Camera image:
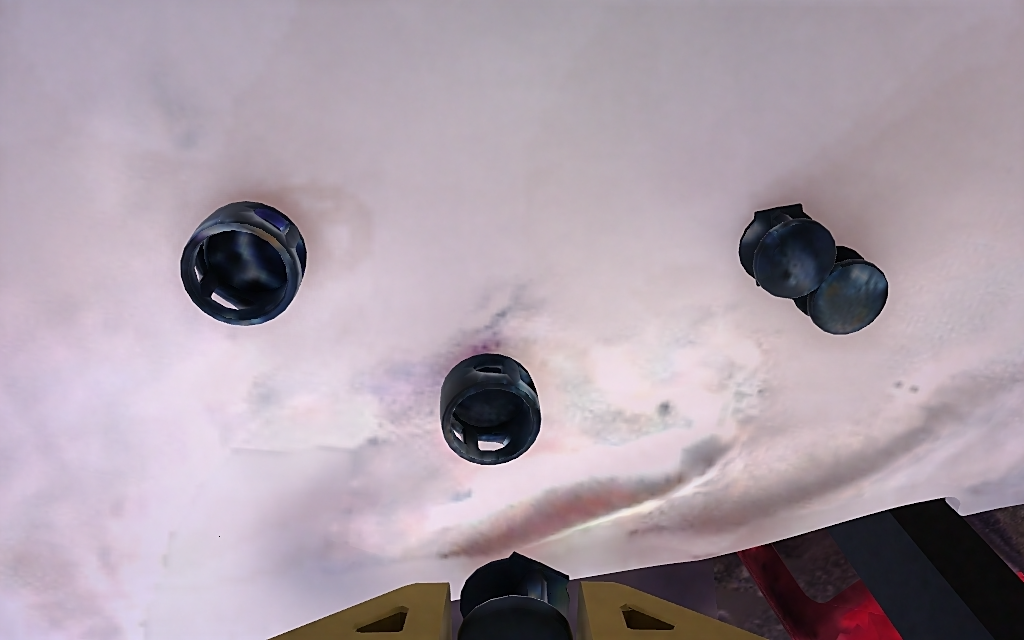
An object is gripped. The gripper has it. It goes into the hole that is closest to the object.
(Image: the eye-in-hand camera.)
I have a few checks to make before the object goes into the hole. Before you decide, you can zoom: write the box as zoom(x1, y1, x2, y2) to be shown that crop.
zoom(360, 210, 790, 640)
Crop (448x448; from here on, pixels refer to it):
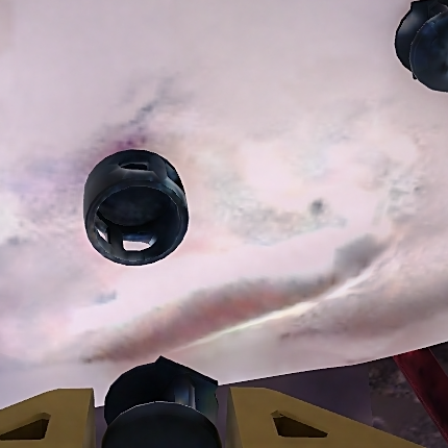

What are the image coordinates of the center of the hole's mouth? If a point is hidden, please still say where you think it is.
x=137, y=224

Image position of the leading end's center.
x=161, y=405

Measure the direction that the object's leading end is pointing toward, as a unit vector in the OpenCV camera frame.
[0.00, -0.41, 0.91]

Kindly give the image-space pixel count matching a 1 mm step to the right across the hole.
6.5

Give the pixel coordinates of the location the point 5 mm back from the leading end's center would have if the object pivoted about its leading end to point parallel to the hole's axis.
x=165, y=439

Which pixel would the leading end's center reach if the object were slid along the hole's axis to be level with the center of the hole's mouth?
x=137, y=233

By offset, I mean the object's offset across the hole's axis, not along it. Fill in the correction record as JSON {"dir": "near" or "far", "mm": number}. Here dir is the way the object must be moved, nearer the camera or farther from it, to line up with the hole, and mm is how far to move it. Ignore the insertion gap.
{"dir": "near", "mm": 2}

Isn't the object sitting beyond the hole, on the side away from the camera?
Yes

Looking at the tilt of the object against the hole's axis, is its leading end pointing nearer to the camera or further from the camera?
further

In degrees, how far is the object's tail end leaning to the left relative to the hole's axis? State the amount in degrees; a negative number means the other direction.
+5.2

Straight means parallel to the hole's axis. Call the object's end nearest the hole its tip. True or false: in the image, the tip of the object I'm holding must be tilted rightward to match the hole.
False
